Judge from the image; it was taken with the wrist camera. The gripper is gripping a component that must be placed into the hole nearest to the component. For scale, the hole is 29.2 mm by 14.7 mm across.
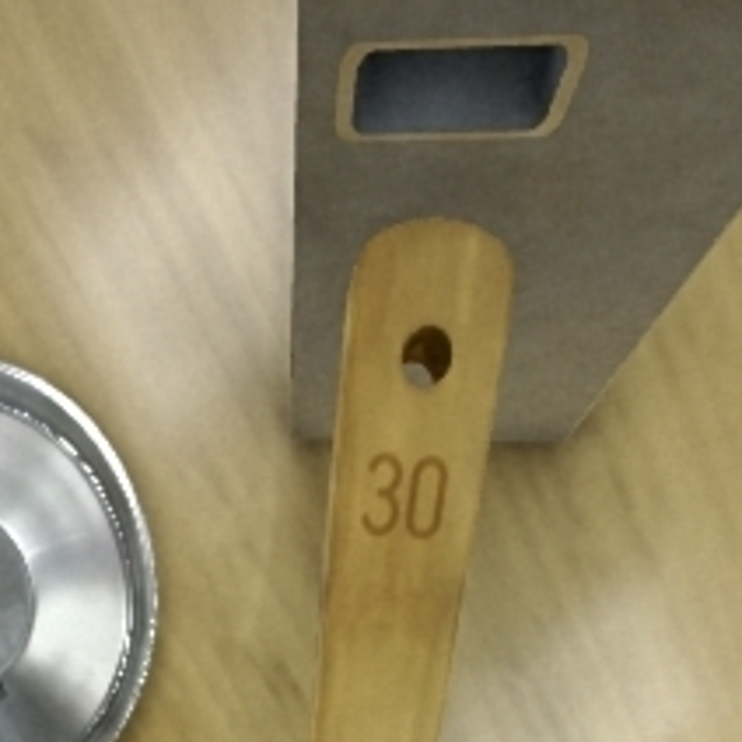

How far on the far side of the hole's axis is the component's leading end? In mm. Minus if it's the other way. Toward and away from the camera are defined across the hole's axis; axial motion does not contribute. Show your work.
Leading end at [436, 234], hole at [454, 92]
Gap along the axis ≈ 16.2 mm
Pushed straight in, it lands at [456, 82]
Its miss has a component of 9.9 px towards the camera
Scale that way ≈ 5.93 px/mm
Offset = 9.9 / 5.93 = 1.7 mm
=> -1.7

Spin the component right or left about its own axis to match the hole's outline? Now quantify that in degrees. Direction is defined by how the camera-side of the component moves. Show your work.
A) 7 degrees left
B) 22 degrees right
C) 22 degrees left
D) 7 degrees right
Across its leading end, its midline runs from [385, 229] to [487, 238]
Matched to the hole, that would run from [384, 234] to [489, 233]
So it's rolled about 7° right
=> A

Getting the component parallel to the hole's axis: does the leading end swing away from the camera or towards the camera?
Towards
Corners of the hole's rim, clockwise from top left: [358, 50], [575, 43], [541, 130], [349, 135]
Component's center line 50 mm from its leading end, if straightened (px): [386, 616]
